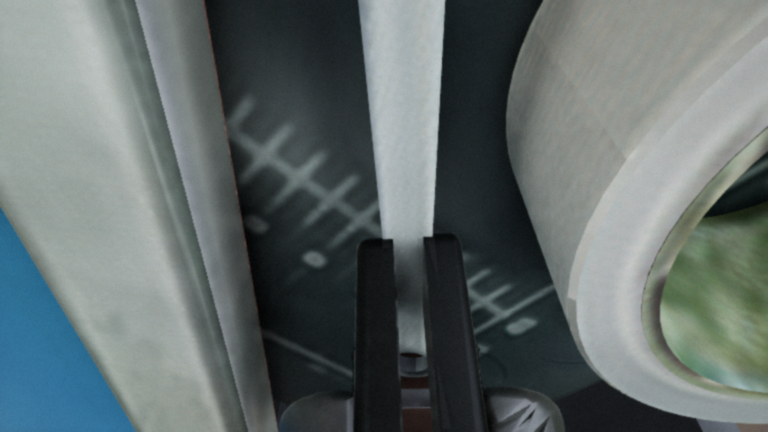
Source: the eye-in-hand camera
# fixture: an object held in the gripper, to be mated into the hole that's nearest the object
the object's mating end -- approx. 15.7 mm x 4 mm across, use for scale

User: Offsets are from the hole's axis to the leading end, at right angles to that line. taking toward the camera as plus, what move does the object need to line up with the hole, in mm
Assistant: +7 mm

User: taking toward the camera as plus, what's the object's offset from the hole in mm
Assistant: -7 mm

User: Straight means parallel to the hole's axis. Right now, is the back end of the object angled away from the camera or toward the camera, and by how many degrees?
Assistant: Toward the camera, 6 degrees

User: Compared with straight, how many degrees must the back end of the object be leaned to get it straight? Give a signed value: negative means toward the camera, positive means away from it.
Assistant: +6°

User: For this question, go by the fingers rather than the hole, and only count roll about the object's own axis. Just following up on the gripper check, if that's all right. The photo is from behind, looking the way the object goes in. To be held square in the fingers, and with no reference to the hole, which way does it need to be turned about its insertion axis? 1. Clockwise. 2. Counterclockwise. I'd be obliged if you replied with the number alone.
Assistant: 2

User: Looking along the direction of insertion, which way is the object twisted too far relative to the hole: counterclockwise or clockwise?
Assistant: clockwise

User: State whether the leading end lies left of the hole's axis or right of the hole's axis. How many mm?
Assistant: 0 mm

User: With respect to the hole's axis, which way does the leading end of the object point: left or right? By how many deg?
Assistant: 0°

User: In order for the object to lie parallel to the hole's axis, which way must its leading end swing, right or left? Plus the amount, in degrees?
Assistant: 0°
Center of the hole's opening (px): (409, 398)
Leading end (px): (410, 370)
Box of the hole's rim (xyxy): [377, 389, 442, 407]
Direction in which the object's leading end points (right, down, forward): [0.05, 0.70, 0.71]
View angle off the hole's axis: 28°
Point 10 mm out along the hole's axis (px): (409, 377)
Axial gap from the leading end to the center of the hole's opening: 2 mm
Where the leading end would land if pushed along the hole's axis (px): (410, 374)
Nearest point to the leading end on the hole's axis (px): (409, 393)
